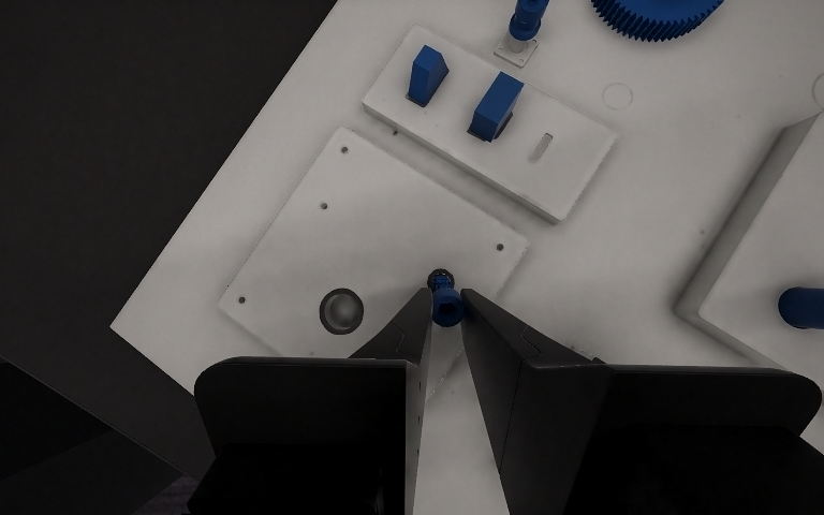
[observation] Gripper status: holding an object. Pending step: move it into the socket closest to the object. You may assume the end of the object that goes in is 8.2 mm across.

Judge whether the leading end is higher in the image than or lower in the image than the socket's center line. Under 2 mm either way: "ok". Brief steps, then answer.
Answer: Leading end at (441, 283), socket at (440, 282)
Gap along the axis ≈ 3.2 mm
Pushed straight in, it lands at (440, 283)
Its miss has a component of 0.8 px down in the image
Scale that way ≈ 2.15 px/mm
Offset = 0.8 / 2.15 = 0.4 mm
Answer: ok
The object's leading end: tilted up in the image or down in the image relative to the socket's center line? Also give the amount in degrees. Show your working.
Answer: Leading end at (441, 283)
20 mm back along its center line: (445, 301)
If it were straight, that would be at (442, 283)
The difference has a component of 18.7 px down in the image
At about 2.6 px/mm, that's 18.7 / 2.6 = 7.2 mm
Its tail end leans asin(7.2 / 20) = 21° that way, so its leading end points up in the image
Answer: 21 degrees up
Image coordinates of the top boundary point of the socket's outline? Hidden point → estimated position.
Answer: (440, 273)
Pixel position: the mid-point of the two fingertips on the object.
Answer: (441, 300)
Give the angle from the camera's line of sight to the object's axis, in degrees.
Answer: 21
